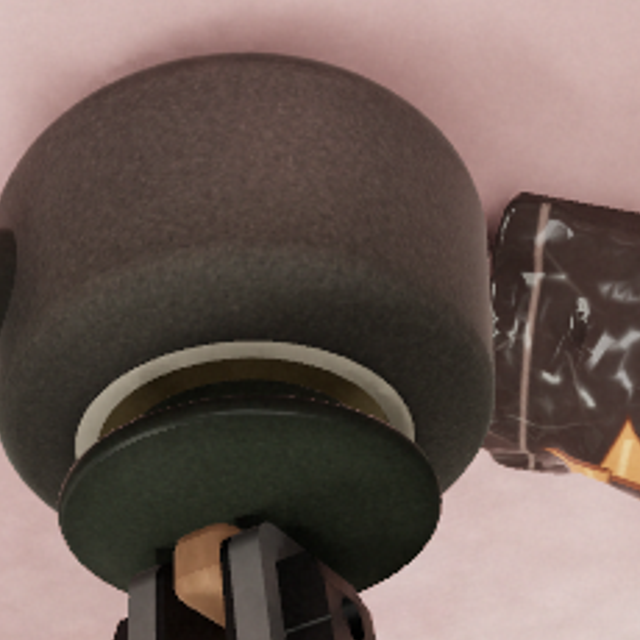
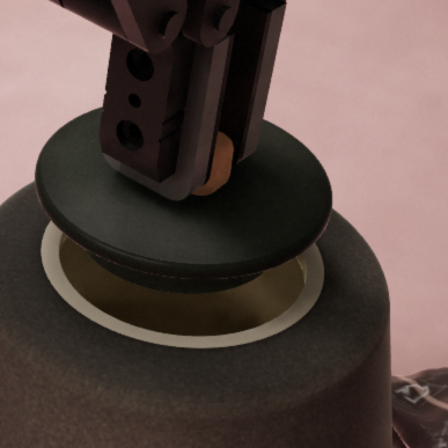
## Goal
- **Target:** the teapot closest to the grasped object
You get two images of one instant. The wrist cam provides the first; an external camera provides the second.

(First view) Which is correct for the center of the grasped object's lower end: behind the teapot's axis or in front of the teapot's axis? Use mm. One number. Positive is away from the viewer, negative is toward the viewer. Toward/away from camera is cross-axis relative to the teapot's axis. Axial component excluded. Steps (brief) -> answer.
The first view: leading end at (245, 460), teapot at (244, 456)
The second view: leading end at (178, 231), teapot at (183, 257)
Let g be the gap along the axis, d the offset away from the first view's camera, and s the offset to the right in the first view
s ≈ 0.2 mm
In the first view it looks 0.6 mm out along the axis: 0.81 g + 0.59 d = 0.6
In the second view it looks 5.1 mm out along the axis: 0.81 g - 0.53 d + 0.27 s = 5.1
Solving: g = 3.6 mm, d = -4.0 mm
Answer: -4.0

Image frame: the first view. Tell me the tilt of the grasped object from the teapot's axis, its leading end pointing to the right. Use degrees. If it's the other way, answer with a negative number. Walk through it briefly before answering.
Leading end at (245, 460)
10 mm back along its center line: (248, 511)
If it were straight, that would be at (248, 511)
The difference has a component of 0.0 px to the right
At about 6.27 px/mm, that's 0.0 / 6.27 = 0.0 mm
Its back end leans asin(0.0 / 10) = 0° that way
Answer: 0
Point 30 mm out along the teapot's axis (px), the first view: (251, 617)
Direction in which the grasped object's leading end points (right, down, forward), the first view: [-0.01, -0.76, 0.64]
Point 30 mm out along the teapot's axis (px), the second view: (198, 135)
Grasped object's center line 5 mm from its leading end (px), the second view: (180, 212)
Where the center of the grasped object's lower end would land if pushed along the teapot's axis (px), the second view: (176, 246)
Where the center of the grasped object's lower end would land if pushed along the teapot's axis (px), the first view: (244, 442)
